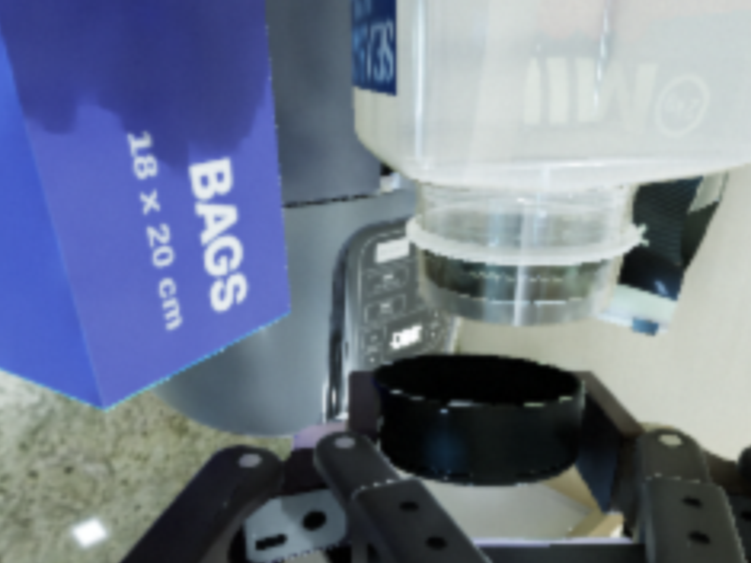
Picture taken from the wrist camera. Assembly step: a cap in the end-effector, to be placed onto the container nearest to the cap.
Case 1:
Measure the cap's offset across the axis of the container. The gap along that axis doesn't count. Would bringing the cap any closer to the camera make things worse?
Yes

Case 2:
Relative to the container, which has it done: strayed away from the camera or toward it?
toward

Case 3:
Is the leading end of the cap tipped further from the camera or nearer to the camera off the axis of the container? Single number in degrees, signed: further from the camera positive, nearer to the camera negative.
12

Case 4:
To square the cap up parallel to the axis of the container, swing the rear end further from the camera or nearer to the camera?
Further

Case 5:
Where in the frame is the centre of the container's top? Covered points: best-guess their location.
(513, 291)

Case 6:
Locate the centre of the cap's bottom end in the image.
(475, 375)

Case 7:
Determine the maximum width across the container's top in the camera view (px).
192 px

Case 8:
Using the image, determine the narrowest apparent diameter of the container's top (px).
63 px

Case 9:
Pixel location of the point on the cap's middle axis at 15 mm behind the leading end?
(472, 430)

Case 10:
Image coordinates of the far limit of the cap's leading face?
(479, 353)

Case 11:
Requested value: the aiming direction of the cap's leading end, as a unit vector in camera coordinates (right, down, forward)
[0.01, -0.97, -0.26]

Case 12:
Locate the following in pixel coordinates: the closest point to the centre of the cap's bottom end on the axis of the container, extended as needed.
(507, 359)

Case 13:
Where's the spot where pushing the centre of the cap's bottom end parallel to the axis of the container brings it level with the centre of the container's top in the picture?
(479, 305)

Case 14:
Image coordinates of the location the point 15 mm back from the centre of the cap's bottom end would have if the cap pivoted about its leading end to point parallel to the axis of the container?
(472, 424)

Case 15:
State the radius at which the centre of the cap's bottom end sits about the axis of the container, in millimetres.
13.9 mm
